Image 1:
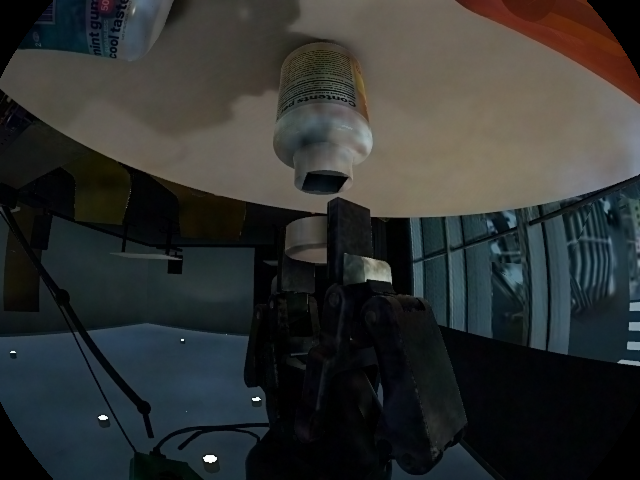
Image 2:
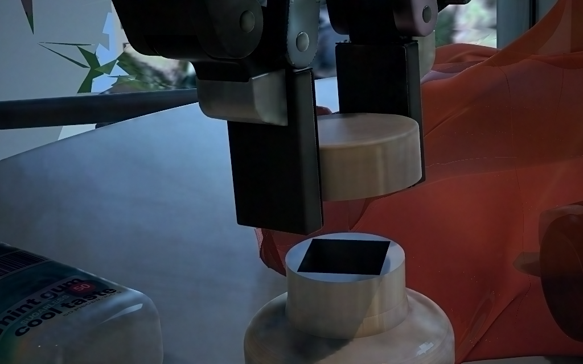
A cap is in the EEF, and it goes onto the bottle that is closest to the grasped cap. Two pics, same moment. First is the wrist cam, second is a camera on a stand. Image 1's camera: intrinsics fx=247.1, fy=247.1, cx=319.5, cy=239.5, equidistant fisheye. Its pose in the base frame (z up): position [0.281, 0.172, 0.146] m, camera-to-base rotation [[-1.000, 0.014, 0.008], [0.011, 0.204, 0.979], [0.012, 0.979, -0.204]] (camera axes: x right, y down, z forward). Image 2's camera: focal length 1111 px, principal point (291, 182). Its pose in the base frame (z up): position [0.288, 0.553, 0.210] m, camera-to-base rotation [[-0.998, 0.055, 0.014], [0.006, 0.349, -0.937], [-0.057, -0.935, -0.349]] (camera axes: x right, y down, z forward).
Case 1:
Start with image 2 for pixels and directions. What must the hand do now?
Swing the cap's tail end 6° toward the camera, pivoting on its leading end. Move the cap 7 mm away from the camera. Then push it straight on.
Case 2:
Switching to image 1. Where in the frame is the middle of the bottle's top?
(323, 183)
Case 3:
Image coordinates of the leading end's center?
(323, 231)
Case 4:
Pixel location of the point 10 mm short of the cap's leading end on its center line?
(323, 249)
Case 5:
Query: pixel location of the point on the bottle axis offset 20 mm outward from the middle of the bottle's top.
(324, 220)
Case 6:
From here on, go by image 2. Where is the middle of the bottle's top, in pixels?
(344, 256)
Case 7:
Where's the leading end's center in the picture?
(341, 179)
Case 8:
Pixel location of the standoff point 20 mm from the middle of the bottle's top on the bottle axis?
(341, 183)
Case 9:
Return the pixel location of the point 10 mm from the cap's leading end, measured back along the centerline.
(338, 139)
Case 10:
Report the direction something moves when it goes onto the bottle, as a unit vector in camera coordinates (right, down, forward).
[0.06, 0.94, 0.35]
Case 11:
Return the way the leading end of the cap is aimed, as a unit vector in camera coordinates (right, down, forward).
[0.09, 0.97, 0.24]
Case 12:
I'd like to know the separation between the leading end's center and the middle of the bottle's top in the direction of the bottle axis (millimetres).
24 mm
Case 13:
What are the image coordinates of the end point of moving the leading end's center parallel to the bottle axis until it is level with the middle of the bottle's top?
(345, 268)
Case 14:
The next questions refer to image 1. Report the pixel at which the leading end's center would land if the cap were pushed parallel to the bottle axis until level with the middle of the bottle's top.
(323, 189)
